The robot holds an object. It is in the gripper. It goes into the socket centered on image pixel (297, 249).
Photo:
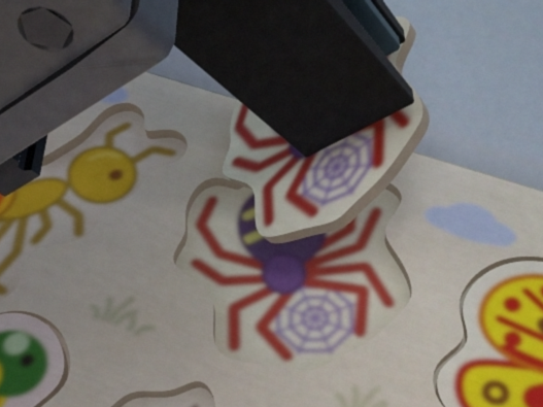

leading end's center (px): (324,126)
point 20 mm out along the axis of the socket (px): (294,200)
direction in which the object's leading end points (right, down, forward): [0.53, 0.43, 0.73]
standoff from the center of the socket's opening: 18 mm
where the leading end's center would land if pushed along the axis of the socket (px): (325,172)

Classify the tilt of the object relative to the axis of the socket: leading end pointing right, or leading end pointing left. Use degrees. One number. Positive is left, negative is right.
-32

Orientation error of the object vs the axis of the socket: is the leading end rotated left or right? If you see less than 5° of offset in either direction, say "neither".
right

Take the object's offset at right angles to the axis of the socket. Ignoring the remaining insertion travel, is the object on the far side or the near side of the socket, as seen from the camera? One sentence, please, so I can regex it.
It is on the far side.
